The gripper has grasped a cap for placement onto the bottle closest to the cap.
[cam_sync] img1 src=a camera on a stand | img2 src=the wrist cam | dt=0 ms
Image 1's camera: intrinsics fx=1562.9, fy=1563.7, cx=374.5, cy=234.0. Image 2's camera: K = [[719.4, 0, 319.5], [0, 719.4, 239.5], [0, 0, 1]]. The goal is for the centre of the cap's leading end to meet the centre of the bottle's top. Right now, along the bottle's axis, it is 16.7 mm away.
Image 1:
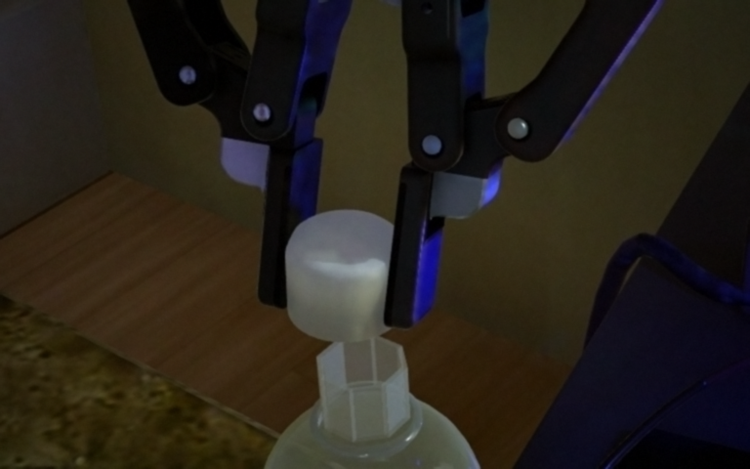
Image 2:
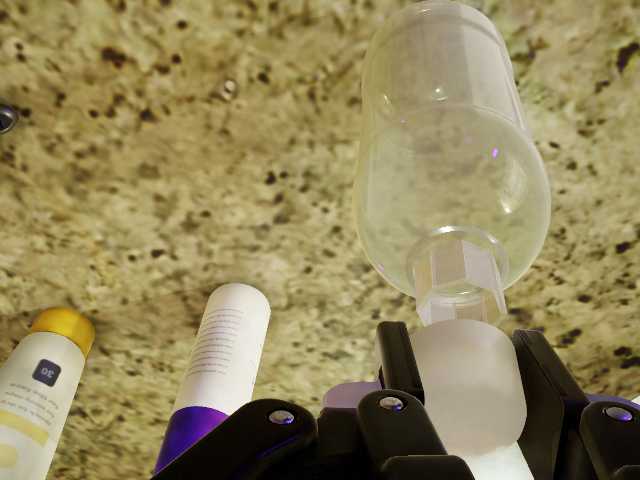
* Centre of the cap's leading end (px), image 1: [346, 305]
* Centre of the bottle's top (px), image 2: [461, 312]
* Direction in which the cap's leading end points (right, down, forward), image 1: [0.02, 0.82, 0.57]
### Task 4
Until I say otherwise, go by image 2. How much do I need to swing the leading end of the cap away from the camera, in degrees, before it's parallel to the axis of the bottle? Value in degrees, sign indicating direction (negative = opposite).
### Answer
1
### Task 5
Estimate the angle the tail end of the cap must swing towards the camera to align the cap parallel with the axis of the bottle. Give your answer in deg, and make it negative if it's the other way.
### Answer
1
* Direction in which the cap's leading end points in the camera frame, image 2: [0.05, -0.61, 0.79]
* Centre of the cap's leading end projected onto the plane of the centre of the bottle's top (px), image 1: [350, 361]
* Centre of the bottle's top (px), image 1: [361, 362]
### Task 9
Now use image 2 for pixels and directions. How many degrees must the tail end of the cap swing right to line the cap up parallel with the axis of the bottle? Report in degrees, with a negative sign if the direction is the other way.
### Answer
-1
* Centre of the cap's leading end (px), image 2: [455, 360]
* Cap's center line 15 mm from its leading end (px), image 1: [344, 254]
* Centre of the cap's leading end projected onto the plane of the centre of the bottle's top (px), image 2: [450, 312]
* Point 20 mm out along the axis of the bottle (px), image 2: [468, 370]
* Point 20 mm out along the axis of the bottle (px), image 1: [357, 294]
